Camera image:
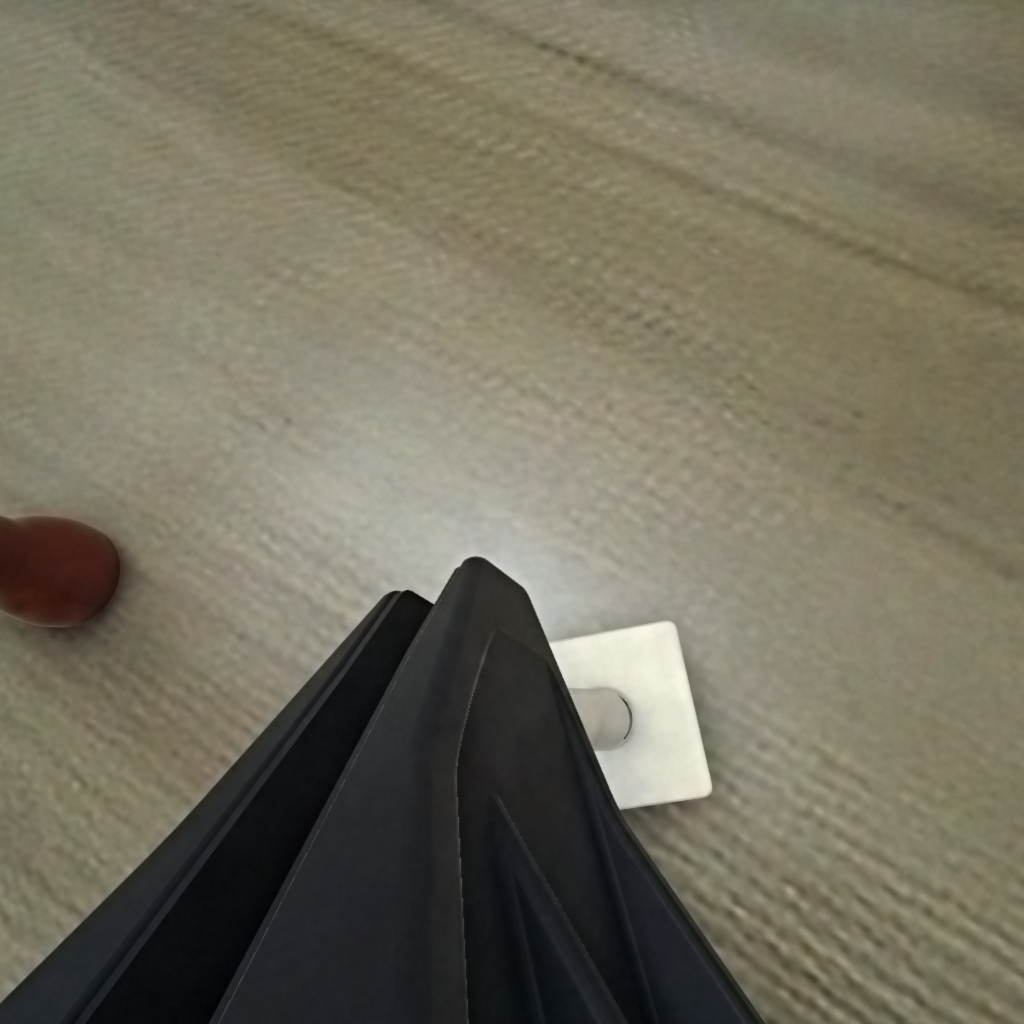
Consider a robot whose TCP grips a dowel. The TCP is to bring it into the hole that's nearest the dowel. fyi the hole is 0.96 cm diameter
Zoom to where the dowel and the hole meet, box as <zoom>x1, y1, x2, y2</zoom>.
<zoom>540, 650, 660, 770</zoom>
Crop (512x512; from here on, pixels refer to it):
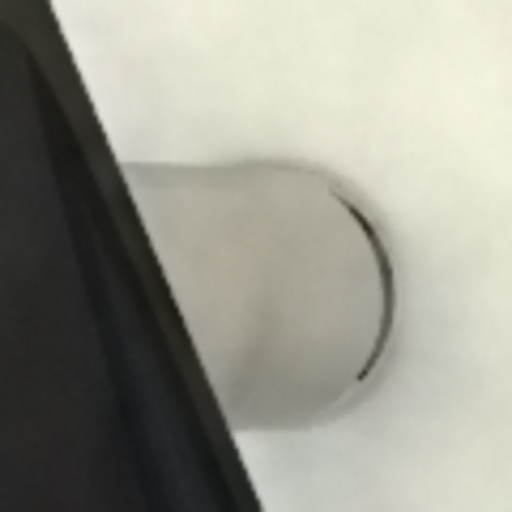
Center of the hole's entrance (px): [277, 293]
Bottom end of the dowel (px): [265, 294]
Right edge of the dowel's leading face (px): [386, 295]
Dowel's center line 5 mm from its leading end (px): [220, 297]
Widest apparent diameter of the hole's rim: 273 px
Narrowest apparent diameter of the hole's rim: 260 px
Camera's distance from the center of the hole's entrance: 14.0 cm
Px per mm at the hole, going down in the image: 26.4
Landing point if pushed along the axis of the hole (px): [270, 295]
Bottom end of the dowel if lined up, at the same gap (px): [273, 292]
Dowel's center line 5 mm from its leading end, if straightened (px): [262, 294]

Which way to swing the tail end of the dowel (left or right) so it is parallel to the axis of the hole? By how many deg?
17 degrees right

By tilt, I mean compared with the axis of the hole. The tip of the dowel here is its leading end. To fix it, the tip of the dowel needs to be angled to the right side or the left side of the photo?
It needs to be angled to the left side.

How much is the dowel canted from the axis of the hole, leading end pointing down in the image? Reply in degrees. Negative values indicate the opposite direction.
-1
